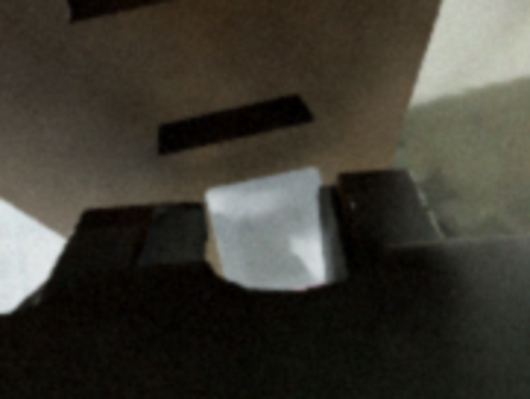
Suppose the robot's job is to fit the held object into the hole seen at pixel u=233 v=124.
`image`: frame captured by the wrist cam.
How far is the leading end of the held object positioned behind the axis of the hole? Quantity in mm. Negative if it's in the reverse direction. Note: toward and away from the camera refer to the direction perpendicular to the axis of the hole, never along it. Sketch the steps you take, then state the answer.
Leading end at (261, 181), hole at (233, 124)
Gap along the axis ≈ 3.8 mm
Pushed straight in, it lands at (255, 155)
Its miss has a component of 34.4 px away from the viewer
Scale that way ≈ 2.58 px/mm
Offset = 34.4 / 2.58 = 13.3 mm
Final answer: +13.3
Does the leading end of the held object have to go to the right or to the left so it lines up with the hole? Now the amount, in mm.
1.9 mm left
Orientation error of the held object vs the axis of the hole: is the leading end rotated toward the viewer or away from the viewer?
toward
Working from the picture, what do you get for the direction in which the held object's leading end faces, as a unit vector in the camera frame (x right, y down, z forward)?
[-0.21, -0.95, -0.21]
